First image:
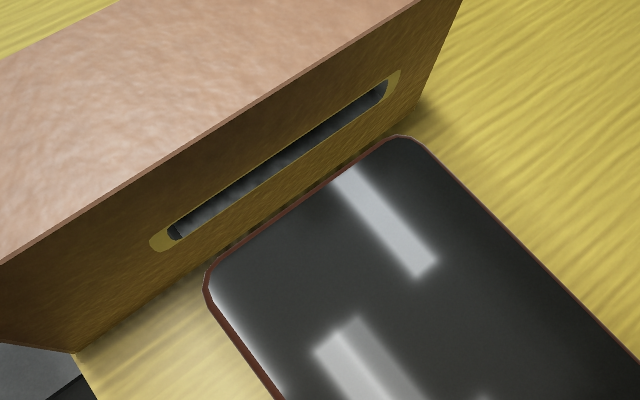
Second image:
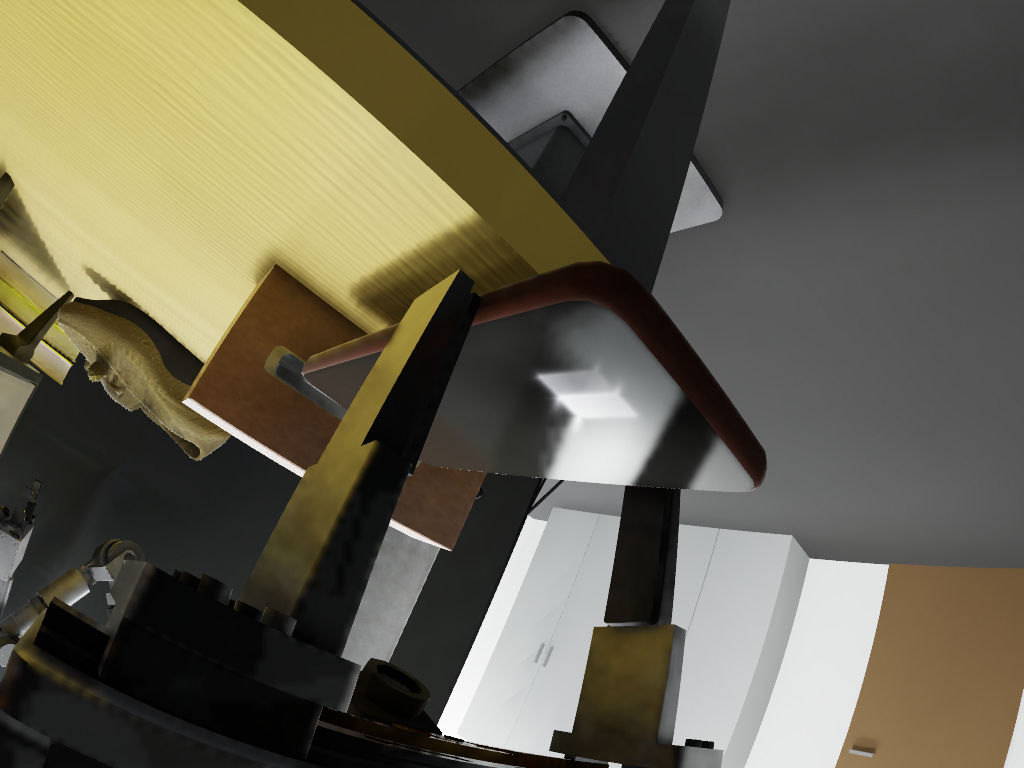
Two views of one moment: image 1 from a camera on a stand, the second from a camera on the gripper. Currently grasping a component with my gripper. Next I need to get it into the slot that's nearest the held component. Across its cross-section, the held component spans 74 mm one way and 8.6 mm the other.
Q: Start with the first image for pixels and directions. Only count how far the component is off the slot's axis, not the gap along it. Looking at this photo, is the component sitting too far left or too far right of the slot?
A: It's sitting too far left.

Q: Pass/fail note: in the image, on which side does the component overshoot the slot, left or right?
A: Left

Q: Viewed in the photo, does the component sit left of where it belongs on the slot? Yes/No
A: Yes

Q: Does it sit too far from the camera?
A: No.
